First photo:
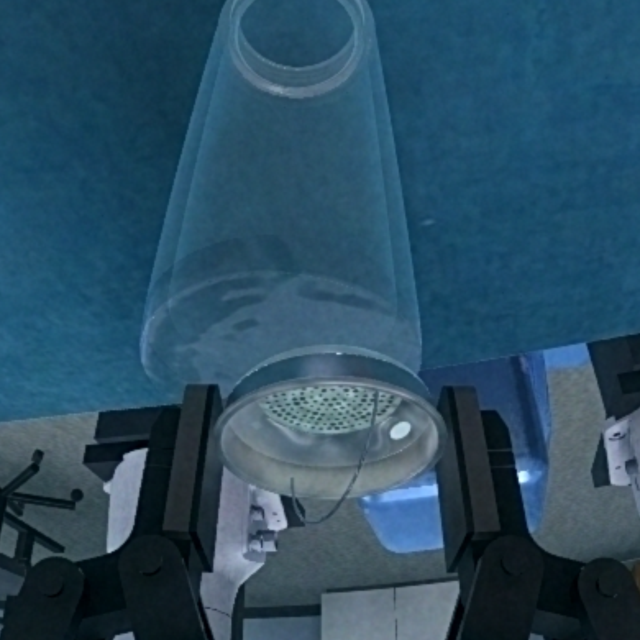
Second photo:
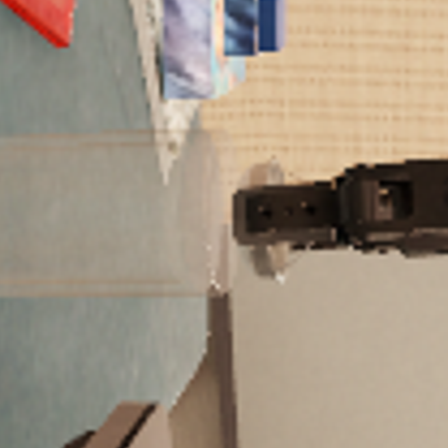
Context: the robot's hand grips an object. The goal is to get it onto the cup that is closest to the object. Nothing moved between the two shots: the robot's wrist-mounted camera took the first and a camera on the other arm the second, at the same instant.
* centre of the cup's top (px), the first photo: (279, 368)
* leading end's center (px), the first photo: (329, 393)
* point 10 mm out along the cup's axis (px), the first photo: (278, 404)
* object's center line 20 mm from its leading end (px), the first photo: (330, 469)
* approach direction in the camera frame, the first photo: [0.00, -0.78, 0.63]
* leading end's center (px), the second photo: (242, 221)
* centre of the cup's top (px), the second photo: (224, 211)
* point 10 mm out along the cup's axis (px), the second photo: (249, 211)
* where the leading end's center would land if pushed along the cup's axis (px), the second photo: (230, 221)
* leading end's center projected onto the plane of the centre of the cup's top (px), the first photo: (329, 375)
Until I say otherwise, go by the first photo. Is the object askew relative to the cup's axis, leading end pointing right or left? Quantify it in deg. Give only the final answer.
0.2° right
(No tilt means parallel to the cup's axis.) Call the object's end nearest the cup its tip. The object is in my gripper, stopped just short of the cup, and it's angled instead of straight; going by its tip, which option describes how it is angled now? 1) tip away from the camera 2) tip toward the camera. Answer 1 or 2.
1
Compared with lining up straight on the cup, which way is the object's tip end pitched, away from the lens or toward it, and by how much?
Away from the lens, 3.0°
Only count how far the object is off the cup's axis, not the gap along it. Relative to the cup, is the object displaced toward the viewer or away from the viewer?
Away from the viewer
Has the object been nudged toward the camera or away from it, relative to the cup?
Away from it
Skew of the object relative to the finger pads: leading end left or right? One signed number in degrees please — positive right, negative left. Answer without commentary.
-0.2
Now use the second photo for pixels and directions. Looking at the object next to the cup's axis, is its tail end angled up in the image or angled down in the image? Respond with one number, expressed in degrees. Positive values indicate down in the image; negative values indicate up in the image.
-3.0
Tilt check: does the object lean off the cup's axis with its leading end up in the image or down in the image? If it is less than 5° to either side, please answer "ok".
ok
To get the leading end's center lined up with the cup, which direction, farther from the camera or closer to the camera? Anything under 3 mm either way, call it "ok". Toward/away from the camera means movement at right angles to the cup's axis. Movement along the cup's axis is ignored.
closer
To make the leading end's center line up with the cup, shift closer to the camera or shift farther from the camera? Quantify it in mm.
11 mm closer
